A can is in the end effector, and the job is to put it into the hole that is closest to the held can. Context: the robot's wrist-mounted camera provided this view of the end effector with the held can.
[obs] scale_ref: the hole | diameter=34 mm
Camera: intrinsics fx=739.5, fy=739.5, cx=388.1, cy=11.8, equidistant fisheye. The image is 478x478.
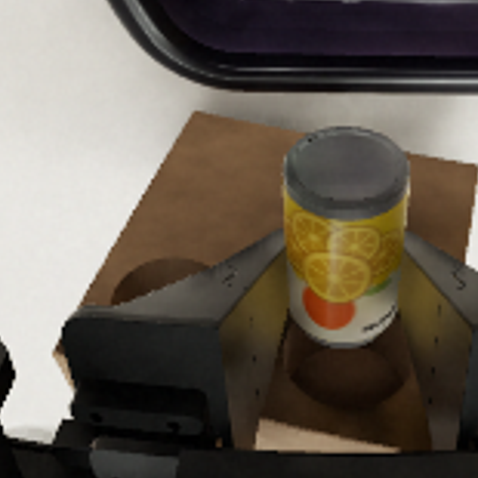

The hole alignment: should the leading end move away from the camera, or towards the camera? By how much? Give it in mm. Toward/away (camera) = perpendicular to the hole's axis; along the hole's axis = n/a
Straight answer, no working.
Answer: 10.5 mm towards
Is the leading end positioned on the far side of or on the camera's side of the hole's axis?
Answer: Far side
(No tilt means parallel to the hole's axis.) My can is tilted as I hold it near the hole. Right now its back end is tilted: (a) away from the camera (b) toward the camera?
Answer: a
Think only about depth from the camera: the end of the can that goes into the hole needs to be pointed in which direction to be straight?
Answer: Away from the camera
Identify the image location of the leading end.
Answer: (342, 314)
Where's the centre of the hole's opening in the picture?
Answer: (348, 351)
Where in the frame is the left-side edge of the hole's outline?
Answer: (282, 347)
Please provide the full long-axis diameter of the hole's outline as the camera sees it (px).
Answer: 131
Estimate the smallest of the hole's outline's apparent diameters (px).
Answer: 110
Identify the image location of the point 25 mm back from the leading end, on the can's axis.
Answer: (344, 251)
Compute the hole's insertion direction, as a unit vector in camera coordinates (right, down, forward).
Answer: [-0.06, 0.83, 0.55]
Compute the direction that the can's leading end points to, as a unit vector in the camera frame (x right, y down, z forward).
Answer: [-0.06, 0.88, 0.47]
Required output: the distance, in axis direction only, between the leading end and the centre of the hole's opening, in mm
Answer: 1.6
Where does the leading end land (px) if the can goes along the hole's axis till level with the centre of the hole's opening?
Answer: (342, 317)
